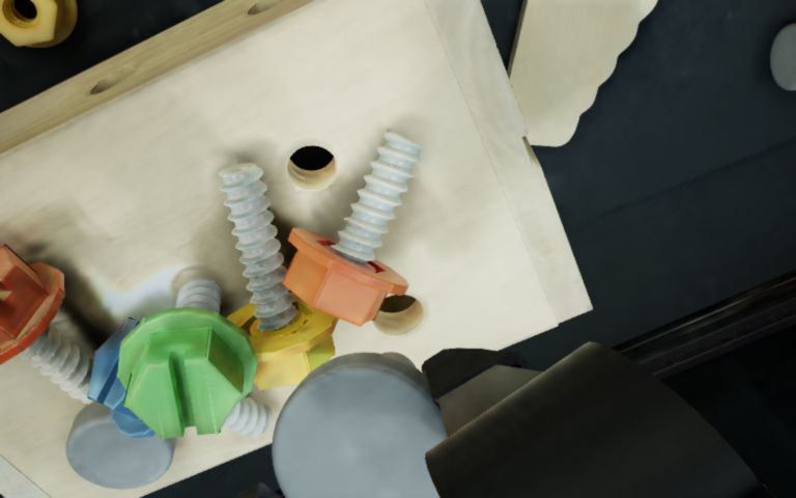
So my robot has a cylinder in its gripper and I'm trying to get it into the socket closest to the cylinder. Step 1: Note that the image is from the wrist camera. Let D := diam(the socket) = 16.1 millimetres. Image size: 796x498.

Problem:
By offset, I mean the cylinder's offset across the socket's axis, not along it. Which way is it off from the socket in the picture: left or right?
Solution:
Left
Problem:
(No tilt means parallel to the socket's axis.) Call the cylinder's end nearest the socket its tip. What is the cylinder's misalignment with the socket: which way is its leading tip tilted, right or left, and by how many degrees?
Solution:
Right, 7 degrees
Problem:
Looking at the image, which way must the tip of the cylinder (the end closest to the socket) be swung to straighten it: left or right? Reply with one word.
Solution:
left
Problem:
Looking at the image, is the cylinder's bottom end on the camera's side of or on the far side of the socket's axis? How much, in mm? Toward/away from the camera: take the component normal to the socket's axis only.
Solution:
Camera's side, 14.7 mm
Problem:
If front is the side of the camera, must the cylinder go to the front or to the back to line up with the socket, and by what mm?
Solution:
To the back, 14.7 mm.
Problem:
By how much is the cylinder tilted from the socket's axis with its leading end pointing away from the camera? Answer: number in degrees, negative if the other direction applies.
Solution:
31
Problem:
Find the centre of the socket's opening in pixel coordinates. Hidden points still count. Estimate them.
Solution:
[397, 315]
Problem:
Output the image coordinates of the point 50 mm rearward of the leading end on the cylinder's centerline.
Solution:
[364, 446]
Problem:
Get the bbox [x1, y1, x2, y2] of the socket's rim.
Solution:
[371, 294, 424, 335]
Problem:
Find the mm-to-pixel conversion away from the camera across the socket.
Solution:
2.5
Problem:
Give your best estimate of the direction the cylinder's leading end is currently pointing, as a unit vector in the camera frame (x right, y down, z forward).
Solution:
[0.09, -0.07, 0.99]
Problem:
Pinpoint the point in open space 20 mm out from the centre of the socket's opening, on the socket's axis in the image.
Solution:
[406, 359]
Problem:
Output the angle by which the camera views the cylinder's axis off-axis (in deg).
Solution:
15 deg
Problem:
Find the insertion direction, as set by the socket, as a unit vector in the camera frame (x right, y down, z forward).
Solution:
[-0.12, -0.55, 0.83]
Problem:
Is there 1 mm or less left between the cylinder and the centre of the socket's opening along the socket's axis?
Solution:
No
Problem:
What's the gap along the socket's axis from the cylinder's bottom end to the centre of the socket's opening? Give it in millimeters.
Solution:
42.1 mm
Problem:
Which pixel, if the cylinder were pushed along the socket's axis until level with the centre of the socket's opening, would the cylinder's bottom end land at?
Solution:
[375, 280]
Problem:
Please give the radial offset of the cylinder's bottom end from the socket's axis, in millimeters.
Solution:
15.5 mm
